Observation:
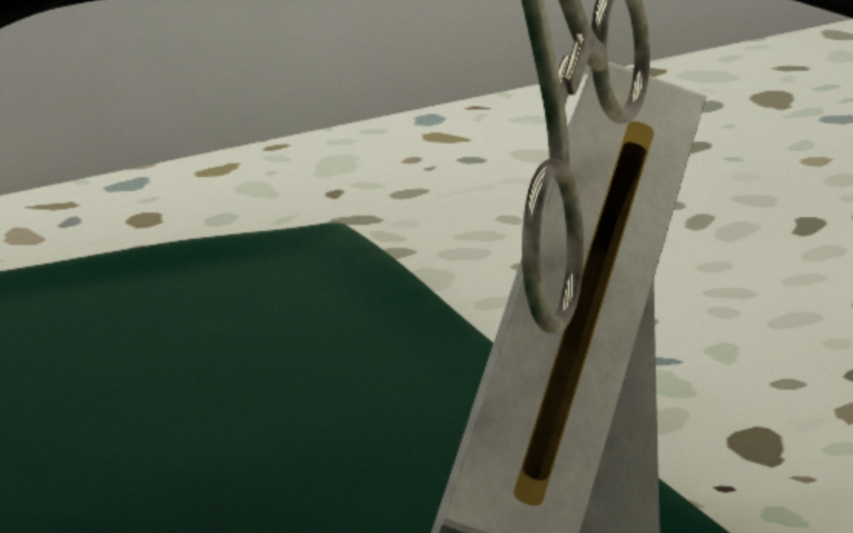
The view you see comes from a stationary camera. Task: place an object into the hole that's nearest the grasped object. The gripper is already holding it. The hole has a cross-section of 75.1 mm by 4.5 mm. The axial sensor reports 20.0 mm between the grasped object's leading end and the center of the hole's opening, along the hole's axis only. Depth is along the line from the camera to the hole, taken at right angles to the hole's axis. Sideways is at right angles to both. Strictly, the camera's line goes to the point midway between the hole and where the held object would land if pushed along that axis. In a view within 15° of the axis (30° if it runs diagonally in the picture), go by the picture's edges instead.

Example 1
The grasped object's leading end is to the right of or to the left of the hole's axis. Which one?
left
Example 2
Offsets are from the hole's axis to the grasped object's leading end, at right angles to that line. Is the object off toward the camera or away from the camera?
away from the camera
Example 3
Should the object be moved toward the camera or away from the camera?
toward the camera
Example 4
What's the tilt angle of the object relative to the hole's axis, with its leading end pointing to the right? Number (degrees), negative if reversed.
+27.2
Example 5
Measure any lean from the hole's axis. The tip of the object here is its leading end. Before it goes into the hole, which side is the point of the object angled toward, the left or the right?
It's angled toward the right.
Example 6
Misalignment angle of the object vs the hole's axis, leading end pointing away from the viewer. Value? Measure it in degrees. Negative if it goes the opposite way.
-3.0
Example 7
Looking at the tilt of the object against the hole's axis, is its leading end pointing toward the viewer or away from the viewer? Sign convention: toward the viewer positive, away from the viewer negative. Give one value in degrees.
+3.0
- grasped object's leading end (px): x=604, y=204
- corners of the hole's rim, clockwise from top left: x=624, y=139, x=648, y=147, x=546, y=483, x=521, y=474
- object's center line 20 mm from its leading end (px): x=581, y=118
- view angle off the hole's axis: 35.3°
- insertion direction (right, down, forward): [-0.19, 0.53, 0.83]
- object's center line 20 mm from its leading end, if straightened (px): x=633, y=136
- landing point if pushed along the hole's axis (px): x=577, y=267
